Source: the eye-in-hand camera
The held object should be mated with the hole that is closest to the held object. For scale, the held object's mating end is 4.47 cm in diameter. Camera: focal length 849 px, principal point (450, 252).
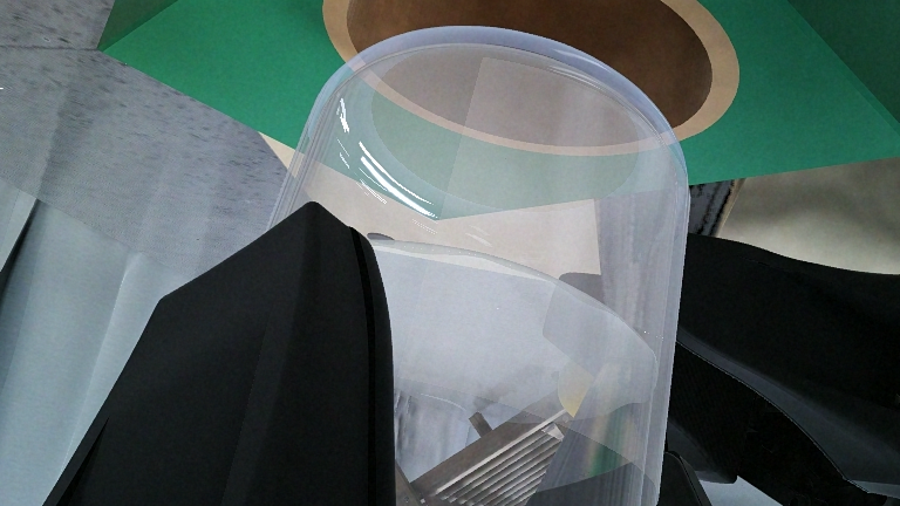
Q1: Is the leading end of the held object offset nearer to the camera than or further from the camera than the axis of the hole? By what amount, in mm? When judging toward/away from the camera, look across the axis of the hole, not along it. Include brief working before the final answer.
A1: Leading end at (501, 137), hole at (523, 65)
Gap along the axis ≈ 12.1 mm
Pushed straight in, it lands at (522, 49)
Its miss has a component of 14.7 px nearer to the camera
Scale that way ≈ 4.03 px/mm
Offset = 14.7 / 4.03 = 3.6 mm
Answer: 3.6 mm nearer

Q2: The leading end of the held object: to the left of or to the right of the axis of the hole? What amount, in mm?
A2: 0.7 mm left

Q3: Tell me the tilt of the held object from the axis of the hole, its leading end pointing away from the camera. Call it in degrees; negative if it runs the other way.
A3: 11
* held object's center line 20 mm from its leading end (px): (466, 284)
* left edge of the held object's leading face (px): (339, 100)
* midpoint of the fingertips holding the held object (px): (452, 382)
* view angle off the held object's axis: 55°
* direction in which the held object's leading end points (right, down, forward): [0.22, -0.86, 0.46]
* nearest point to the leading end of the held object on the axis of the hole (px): (504, 150)
